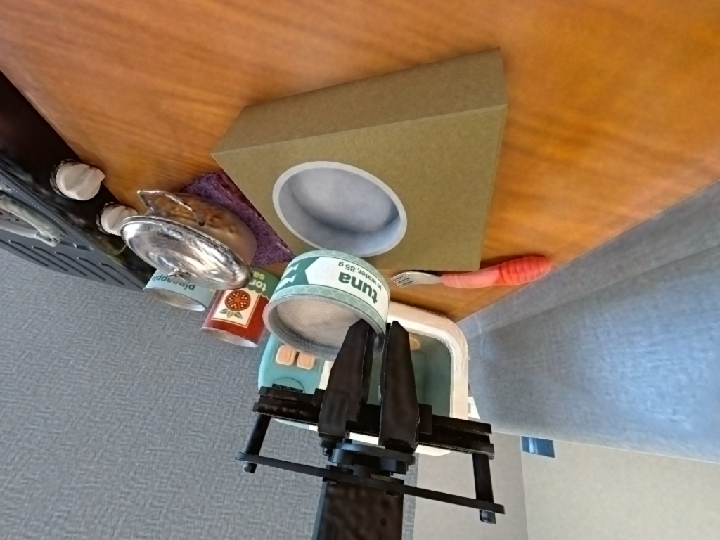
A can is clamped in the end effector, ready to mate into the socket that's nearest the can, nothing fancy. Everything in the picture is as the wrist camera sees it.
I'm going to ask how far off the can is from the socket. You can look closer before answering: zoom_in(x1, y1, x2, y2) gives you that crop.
zoom_in(240, 140, 500, 400)
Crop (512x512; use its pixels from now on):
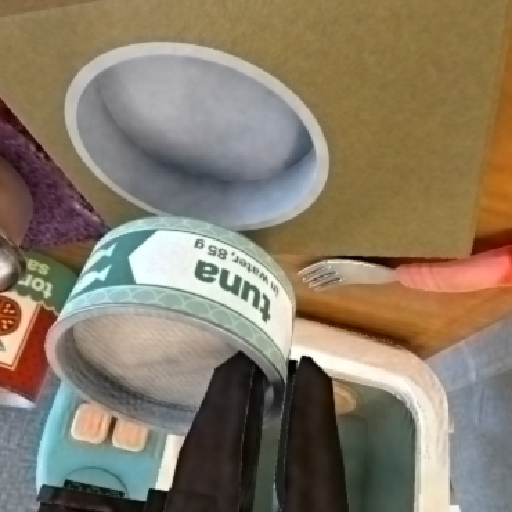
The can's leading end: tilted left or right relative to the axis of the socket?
right
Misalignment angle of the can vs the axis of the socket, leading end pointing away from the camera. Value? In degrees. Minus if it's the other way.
13
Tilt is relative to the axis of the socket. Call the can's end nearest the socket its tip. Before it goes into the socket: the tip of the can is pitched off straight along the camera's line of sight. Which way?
Away from the lens
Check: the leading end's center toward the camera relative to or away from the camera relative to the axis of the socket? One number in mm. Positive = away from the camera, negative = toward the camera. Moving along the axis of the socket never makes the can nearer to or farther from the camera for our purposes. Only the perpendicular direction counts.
29
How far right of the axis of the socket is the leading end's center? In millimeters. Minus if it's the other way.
10
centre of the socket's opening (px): (196, 156)
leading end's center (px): (192, 292)
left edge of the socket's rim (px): (75, 120)
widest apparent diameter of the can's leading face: 211 px
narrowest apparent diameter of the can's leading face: 128 px
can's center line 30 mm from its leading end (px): (166, 378)
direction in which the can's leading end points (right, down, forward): [0.18, -0.72, 0.67]
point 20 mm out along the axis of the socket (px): (178, 214)
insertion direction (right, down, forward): [0.19, -0.86, 0.48]
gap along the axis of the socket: 28 mm
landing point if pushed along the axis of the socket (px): (211, 218)
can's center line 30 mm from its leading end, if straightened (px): (167, 387)
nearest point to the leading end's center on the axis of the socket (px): (171, 239)
